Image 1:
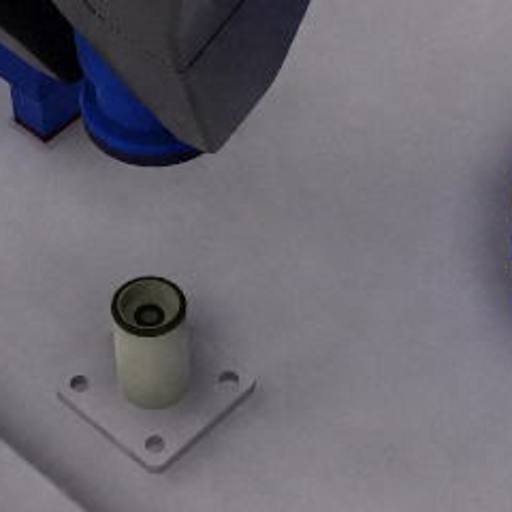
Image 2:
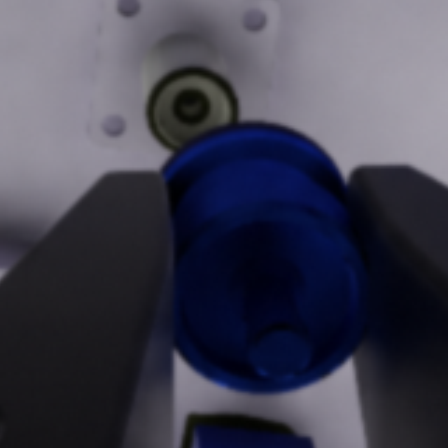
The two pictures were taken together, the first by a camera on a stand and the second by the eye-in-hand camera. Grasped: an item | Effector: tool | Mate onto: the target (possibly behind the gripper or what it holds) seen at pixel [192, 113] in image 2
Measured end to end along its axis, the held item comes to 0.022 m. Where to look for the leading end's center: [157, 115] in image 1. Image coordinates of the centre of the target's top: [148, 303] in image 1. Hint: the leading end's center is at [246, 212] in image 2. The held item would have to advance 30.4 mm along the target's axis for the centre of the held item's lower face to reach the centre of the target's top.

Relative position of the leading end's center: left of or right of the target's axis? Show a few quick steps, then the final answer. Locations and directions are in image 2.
Leading end at [246, 212], target at [192, 113]
Gap along the axis ≈ 30.4 mm
Pushed straight on, it lands at [216, 102]
Its miss has a component of 25.6 px right
Scale that way ≈ 11.08 px/mm
Offset = 25.6 / 11.08 = 2.3 mm
Final answer: right

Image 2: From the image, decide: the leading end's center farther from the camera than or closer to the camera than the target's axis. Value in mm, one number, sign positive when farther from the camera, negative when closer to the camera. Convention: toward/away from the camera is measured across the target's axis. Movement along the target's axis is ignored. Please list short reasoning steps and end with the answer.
Image 2: leading end at [246, 212], target at [192, 113]
Image 1: leading end at [157, 115], target at [148, 303]
Let g be the gap along the axis, d the offset away from image 2's camera, and s the offset to the right in image 2
s ≈ 2.3 mm
In image 2 it looks 7.8 mm out along the axis: 0.27 g + 0.96 d - 0.03 s = 7.8
In image 1 it looks 18.2 mm out along the axis: 0.62 g - 0.7 d - 0.36 s = 18.2
Solving: g = 30.3 mm, d = -0.3 mm
Final answer: -0.3

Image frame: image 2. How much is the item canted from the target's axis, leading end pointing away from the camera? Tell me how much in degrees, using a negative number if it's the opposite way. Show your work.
If it were straight, the item would be seen about 20° from end-on
It's seen about 23° from end-on
Its rear end leans 23 - 20 = 3° farther from the camera, so its leading end points closer to the camera
Final answer: -3
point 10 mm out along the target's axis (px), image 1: [144, 246]
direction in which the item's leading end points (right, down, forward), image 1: [0.16, 0.56, 0.81]
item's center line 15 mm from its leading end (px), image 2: [268, 301]
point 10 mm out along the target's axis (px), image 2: [199, 145]
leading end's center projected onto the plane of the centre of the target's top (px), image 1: [169, 306]
